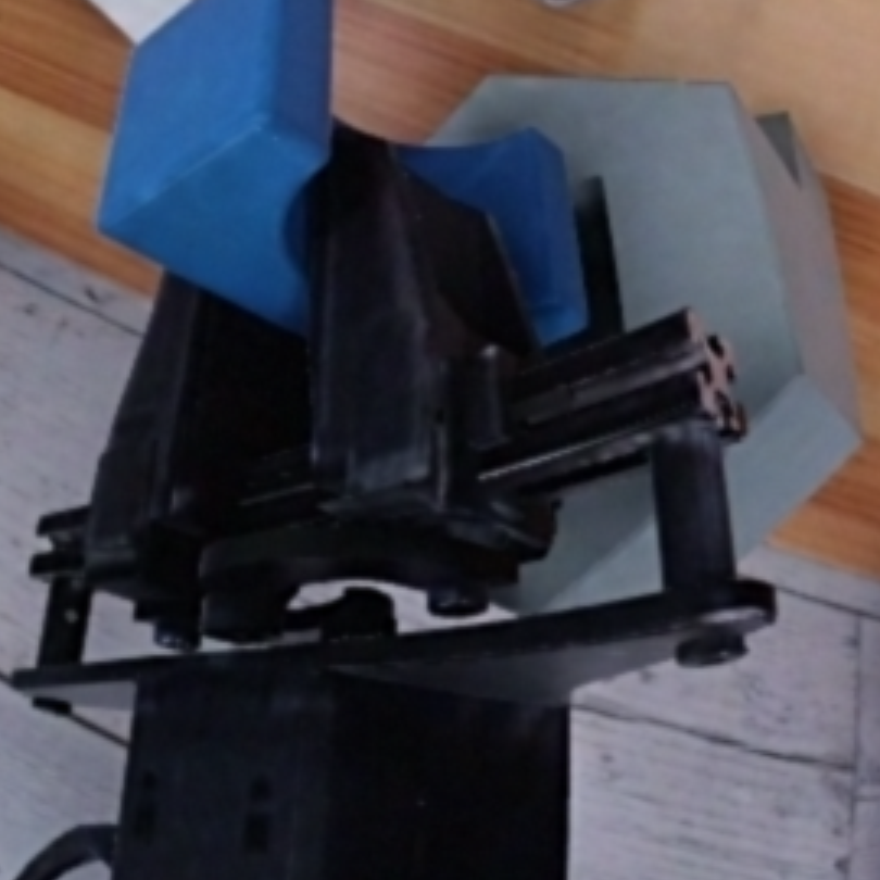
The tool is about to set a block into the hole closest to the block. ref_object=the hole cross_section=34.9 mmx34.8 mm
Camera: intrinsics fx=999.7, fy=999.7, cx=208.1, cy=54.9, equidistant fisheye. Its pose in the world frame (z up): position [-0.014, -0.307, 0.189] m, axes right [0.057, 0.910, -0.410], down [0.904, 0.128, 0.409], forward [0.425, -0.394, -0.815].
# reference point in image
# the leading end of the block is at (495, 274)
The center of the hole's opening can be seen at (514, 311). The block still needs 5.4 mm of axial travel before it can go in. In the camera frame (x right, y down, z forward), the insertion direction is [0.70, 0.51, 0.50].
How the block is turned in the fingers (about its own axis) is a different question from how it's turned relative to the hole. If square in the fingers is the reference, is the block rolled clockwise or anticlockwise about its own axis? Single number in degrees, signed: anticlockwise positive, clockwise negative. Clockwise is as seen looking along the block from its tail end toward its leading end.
+1
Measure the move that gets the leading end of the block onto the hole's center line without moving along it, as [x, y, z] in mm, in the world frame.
[1.7, 1.0, 3.4]
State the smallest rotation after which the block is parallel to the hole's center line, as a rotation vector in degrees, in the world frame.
[-3, 1, -4]
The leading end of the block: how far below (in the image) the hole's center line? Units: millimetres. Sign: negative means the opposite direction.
-2.8
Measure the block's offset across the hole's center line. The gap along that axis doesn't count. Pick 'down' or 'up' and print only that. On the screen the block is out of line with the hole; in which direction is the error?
up
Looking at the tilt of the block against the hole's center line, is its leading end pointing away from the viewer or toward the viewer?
Toward
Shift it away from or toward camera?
Toward
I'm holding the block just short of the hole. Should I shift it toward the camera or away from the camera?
I should shift it toward the camera.
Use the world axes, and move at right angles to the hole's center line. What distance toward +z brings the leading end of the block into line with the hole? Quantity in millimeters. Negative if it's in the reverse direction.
+3.4
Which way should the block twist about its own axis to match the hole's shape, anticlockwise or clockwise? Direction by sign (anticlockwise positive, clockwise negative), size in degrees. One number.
-2
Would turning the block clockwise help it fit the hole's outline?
Yes.
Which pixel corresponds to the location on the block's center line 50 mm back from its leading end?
(247, 112)
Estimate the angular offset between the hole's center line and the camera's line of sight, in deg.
37 degrees
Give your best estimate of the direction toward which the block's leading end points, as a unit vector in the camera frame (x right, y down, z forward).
[0.75, 0.51, 0.43]
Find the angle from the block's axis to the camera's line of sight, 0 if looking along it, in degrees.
44 degrees
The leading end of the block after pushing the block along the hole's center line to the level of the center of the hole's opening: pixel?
(513, 287)
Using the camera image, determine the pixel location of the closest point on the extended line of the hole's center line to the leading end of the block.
(495, 298)
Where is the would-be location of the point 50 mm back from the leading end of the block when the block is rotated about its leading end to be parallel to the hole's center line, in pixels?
(270, 112)
